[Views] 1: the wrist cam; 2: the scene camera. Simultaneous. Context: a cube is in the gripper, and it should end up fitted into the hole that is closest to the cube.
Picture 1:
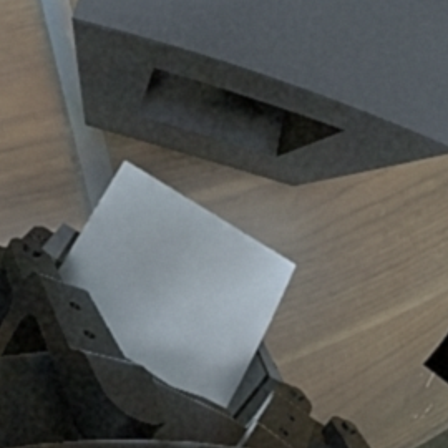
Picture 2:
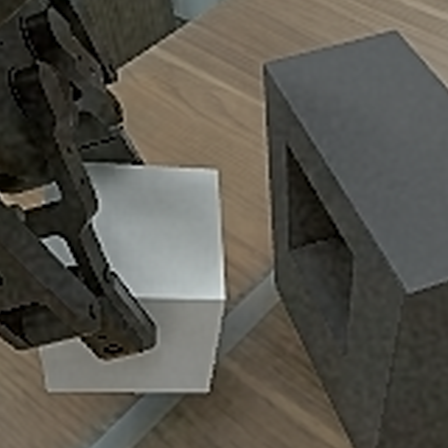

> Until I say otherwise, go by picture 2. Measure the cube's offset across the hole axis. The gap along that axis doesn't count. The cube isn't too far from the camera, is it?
Yes, it is.

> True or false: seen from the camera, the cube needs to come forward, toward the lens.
True

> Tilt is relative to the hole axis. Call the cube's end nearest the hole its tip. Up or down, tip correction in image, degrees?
Up 19°

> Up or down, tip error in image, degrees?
Down 19°
